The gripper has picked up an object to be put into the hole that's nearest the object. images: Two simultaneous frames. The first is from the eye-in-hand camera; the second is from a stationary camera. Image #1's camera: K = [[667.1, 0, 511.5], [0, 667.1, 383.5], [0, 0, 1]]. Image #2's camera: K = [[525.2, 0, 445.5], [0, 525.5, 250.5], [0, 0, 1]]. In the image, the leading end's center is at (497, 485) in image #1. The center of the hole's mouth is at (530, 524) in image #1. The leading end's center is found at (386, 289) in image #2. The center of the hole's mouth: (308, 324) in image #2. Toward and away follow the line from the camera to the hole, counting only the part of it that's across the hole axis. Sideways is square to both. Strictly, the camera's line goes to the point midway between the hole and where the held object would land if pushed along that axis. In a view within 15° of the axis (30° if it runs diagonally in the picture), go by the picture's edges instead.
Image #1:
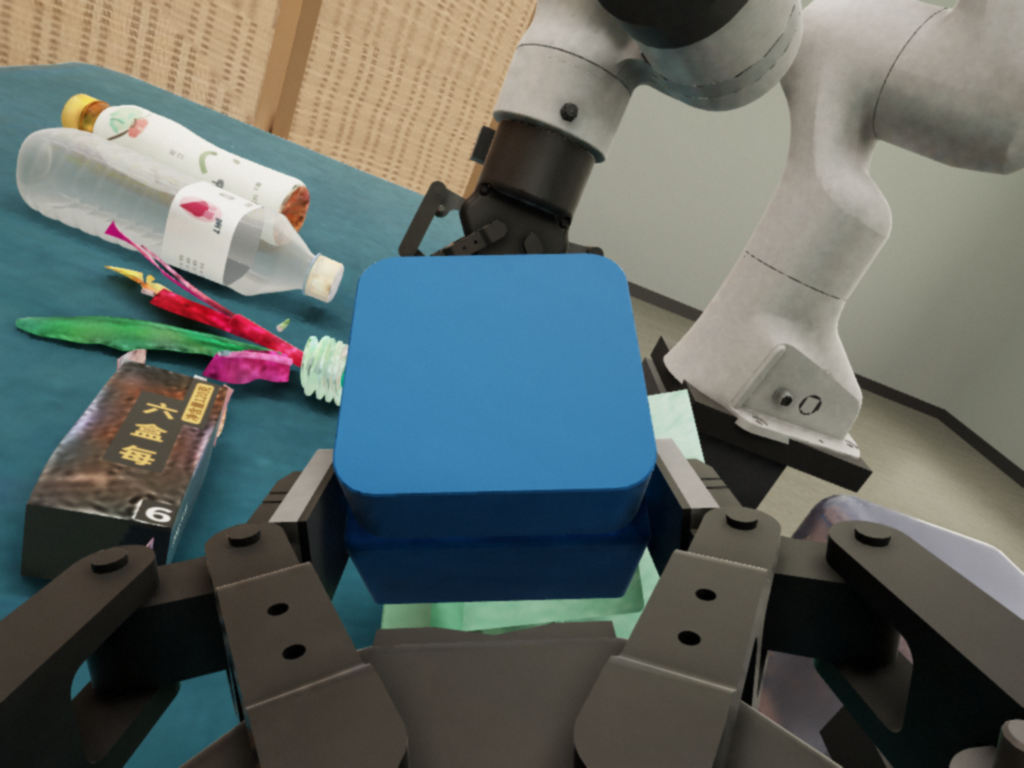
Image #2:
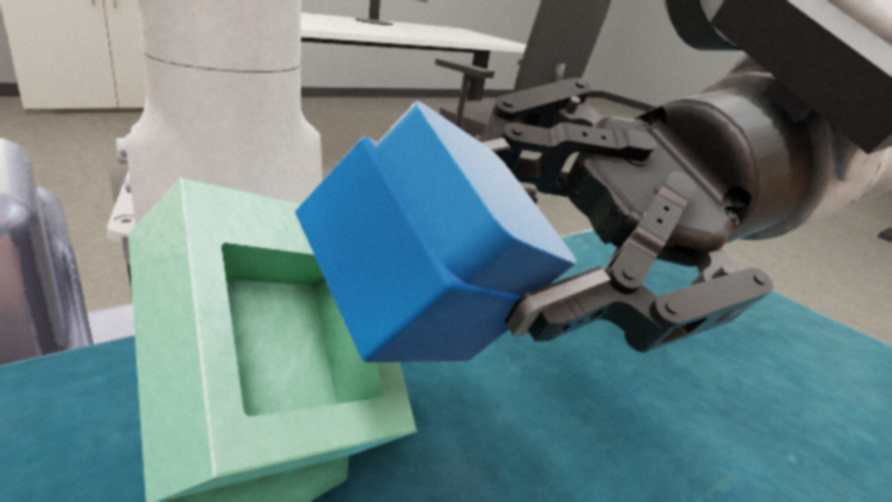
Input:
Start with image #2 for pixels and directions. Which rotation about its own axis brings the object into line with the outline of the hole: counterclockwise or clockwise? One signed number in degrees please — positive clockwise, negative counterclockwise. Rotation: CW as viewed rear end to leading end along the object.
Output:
0
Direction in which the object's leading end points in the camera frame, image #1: [0.00, 0.57, 0.82]
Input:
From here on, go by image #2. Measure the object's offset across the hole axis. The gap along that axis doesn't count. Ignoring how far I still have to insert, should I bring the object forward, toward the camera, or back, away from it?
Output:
I should bring it forward.
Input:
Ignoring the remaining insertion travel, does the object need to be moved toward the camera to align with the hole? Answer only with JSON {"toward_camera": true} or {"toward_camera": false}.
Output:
{"toward_camera": true}
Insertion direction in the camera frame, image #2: [-0.73, 0.43, 0.53]
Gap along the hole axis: 39.3 mm
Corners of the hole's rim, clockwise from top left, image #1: (441, 456), (618, 428), (645, 611), (429, 635)
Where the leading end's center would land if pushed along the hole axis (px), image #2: (324, 325)
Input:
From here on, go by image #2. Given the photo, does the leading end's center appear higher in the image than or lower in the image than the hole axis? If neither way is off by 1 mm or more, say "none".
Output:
Lower
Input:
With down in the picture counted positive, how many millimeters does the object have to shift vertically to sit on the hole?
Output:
-3.9 mm
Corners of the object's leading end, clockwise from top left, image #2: (292, 209), (403, 241), (470, 361), (362, 363)
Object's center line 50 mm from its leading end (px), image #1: (494, 385)
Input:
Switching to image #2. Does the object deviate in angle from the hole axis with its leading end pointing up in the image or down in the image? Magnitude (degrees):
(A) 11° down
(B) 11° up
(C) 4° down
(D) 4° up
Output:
A
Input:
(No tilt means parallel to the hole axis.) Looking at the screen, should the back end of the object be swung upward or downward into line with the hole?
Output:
downward
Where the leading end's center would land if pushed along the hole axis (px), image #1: (530, 547)
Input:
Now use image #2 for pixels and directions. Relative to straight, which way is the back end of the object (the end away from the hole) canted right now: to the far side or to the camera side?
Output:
Far side
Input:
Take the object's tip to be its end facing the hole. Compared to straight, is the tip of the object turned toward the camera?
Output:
Yes
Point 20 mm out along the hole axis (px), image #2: (338, 306)
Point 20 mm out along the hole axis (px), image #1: (515, 494)
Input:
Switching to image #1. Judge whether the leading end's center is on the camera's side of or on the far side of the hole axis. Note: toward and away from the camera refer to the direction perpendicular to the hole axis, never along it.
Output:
Camera's side
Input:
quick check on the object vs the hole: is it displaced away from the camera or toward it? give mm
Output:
toward the camera, 7.7 mm
